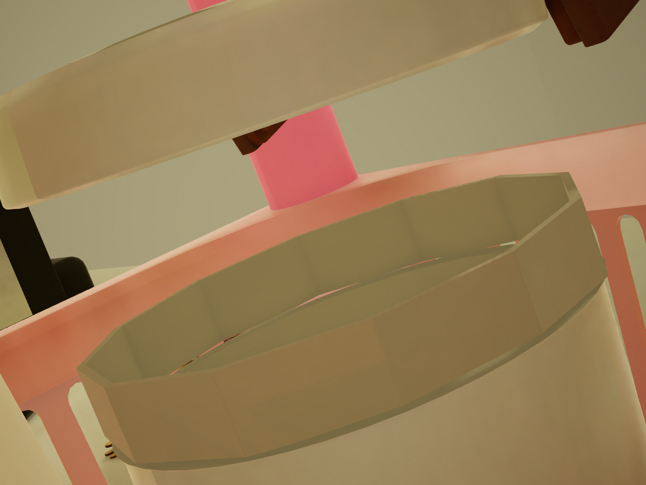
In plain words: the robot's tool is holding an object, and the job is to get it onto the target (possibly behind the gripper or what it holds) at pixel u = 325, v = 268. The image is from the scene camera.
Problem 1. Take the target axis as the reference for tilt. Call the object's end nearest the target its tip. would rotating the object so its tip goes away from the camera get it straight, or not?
yes

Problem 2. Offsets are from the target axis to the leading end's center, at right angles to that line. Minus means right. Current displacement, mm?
-1.1 mm

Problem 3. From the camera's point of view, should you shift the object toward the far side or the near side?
The near side

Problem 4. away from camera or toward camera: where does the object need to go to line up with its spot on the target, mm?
toward camera, 8.2 mm

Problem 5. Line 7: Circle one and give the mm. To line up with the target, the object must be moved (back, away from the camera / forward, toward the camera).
Forward, toward the camera, 8.2 mm

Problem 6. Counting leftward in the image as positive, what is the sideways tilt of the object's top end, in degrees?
-2°

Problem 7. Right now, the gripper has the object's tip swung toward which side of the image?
Left
